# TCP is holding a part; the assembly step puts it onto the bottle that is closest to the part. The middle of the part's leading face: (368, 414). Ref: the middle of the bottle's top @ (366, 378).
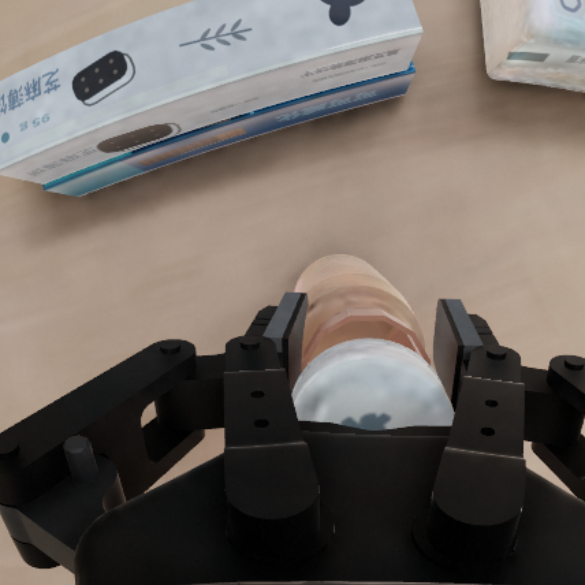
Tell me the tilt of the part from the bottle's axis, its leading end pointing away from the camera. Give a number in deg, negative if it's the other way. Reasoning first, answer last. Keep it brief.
Leading end at (368, 414)
10 mm back along its center line: (369, 427)
If it were straight, that would be at (371, 428)
The difference has a component of 1.4 px nearer to the camera
At about 3.79 px/mm, that's 1.4 / 3.79 = 0.4 mm
Its back end leans asin(0.4 / 10) = 2° that way, so its leading end points further from the camera
So: +2
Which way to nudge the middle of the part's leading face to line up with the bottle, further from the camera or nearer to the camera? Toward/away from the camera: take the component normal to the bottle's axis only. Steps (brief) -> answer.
Leading end at (368, 414), bottle at (366, 378)
Gap along the axis ≈ 4.8 mm
Pushed straight on, it lands at (367, 408)
Its miss has a component of 29.5 px further from the camera
Scale that way ≈ 3.52 px/mm
Offset = 29.5 / 3.52 = 8.4 mm
So: Nearer
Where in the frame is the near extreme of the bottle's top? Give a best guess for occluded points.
(352, 314)
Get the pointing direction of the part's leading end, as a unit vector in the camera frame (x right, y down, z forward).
[-0.01, 0.05, 1.00]
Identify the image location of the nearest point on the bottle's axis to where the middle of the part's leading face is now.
(368, 383)
